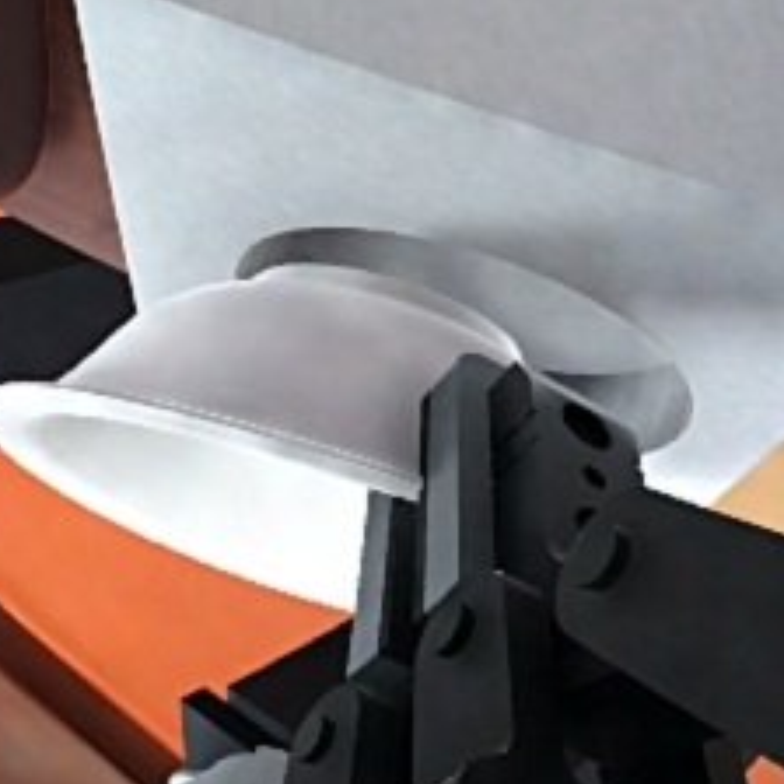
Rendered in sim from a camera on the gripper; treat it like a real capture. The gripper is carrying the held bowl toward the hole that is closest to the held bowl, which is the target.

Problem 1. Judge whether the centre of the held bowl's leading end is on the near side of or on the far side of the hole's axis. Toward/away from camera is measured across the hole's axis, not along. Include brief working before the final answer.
Leading end at (383, 331), hole at (457, 360)
Gap along the axis ≈ 3.1 mm
Pushed straight in, it lands at (391, 313)
Its miss has a component of 21.0 px to the near side
Scale that way ≈ 2.62 px/mm
Offset = 21.0 / 2.62 = 8.0 mm
Final answer: Near side
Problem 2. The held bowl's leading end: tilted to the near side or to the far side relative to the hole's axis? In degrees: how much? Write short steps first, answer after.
Leading end at (383, 331)
30 mm back along its center line: (319, 524)
If it were straight, that would be at (306, 518)
The difference has a component of 1.8 px to the far side
At about 1.68 px/mm, that's 1.8 / 1.68 = 1.1 mm
Its tail end leans asin(1.1 / 30) = 2° that way, so its leading end points to the near side
Final answer: Near side, 2 degrees
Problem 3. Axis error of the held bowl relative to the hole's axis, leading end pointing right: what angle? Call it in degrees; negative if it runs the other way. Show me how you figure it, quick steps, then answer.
Leading end at (383, 331)
30 mm back along its center line: (319, 524)
If it were straight, that would be at (306, 518)
The difference has a component of 14.9 px right
At about 7.46 px/mm, that's 14.9 / 7.46 = 2.0 mm
Its tail end leans asin(2.0 / 30) = 4° that way, so its leading end points left
Final answer: -4
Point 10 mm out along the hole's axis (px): (435, 418)
